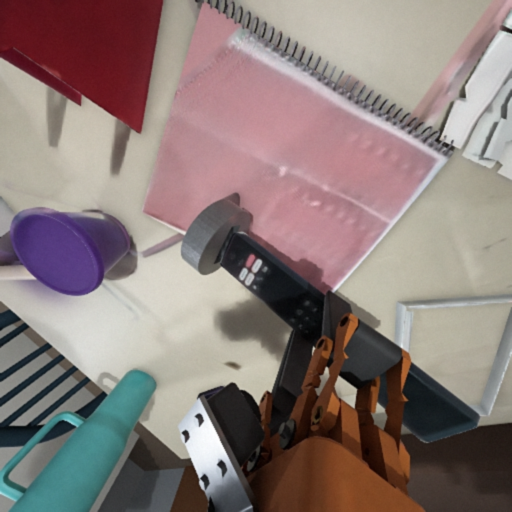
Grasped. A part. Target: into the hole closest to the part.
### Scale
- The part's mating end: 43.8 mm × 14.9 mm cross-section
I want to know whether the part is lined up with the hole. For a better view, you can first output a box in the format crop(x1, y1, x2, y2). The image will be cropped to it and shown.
crop(190, 180, 350, 340)
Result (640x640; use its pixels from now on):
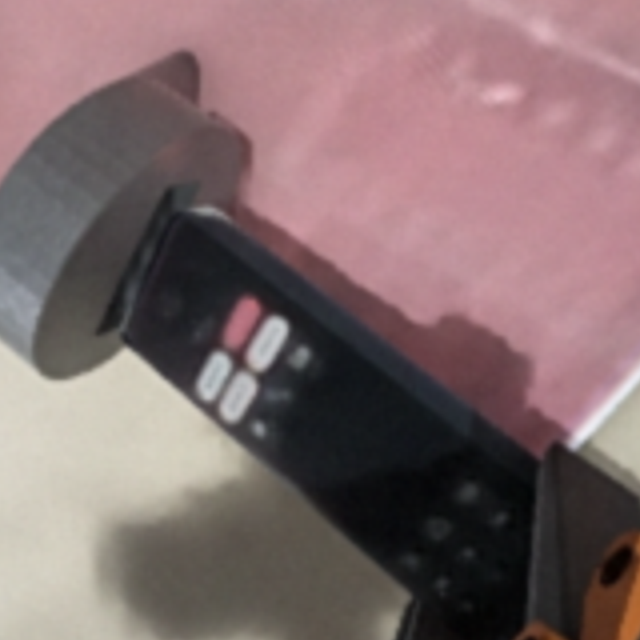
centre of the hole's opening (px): [147, 259]
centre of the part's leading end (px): [158, 268]
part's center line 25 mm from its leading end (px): [229, 326]
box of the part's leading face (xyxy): [119, 204, 195, 332]
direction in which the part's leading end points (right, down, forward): [-0.75, -0.60, 0.27]
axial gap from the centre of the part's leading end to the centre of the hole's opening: 4 mm
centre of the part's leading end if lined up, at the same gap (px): [158, 268]
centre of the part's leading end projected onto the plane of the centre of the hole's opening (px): [146, 259]
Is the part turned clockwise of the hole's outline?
No.
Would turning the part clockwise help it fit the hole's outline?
Yes.
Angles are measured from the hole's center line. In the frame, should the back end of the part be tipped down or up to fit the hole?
up
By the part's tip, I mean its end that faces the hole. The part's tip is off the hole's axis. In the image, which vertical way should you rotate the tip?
Down
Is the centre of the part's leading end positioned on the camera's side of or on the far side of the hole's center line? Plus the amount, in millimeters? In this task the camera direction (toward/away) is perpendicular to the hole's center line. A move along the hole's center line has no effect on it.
Hard to tell from this view: probably between 4 mm to the camera's side and 9 mm to the far side. A closer look or another angle would help.
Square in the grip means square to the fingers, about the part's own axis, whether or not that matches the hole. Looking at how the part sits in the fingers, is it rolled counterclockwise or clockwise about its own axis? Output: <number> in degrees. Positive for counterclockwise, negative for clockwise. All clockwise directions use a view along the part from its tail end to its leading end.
6
